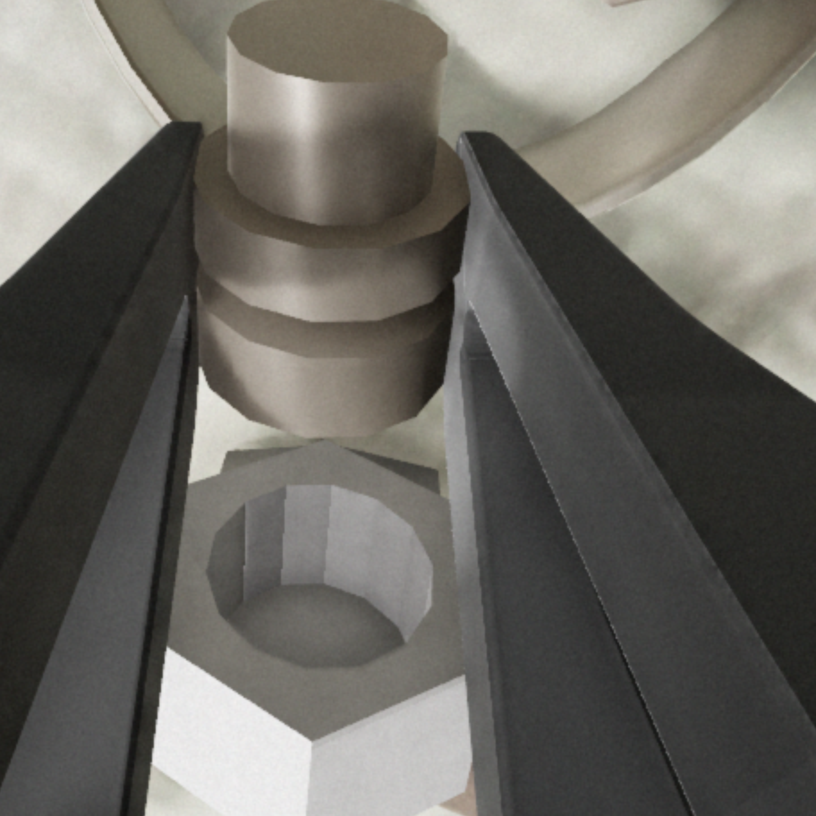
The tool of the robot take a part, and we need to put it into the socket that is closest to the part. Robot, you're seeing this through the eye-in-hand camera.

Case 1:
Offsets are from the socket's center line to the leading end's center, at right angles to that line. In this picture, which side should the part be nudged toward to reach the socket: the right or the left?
It should be nudged toward the right.
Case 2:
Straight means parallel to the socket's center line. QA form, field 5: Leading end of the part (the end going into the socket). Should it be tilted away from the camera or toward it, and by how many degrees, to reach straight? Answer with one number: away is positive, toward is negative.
-2°
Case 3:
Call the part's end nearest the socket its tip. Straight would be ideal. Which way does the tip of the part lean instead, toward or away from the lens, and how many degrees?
Away from the lens, 2°
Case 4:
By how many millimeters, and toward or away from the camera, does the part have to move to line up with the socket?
5.3 mm away from the camera.
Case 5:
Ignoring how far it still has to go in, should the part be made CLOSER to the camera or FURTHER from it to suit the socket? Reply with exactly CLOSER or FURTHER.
FURTHER
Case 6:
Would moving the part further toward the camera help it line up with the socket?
No
